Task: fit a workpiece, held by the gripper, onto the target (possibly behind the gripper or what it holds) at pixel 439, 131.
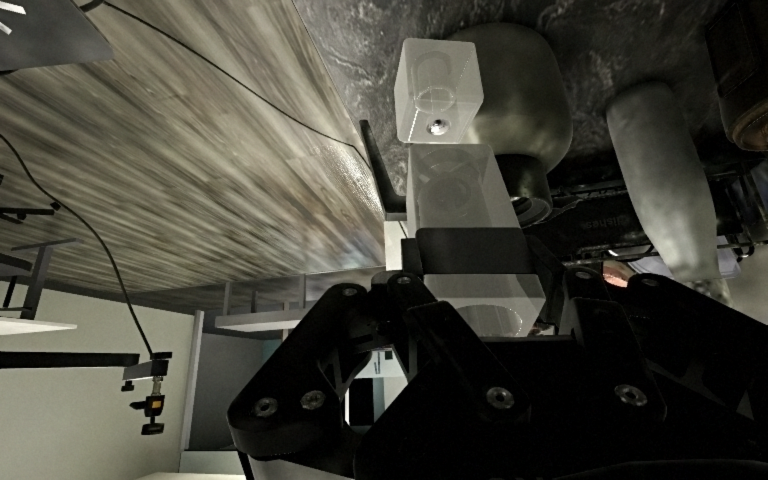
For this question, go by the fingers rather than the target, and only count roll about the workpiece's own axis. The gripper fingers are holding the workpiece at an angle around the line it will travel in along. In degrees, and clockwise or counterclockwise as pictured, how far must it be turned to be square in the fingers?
3 degrees, counterclockwise

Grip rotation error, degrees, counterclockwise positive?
-3°

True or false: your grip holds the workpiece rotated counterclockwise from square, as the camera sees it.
False

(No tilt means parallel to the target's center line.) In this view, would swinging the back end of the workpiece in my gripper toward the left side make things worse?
No

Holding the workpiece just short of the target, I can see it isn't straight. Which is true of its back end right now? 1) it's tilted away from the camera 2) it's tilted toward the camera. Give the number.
2
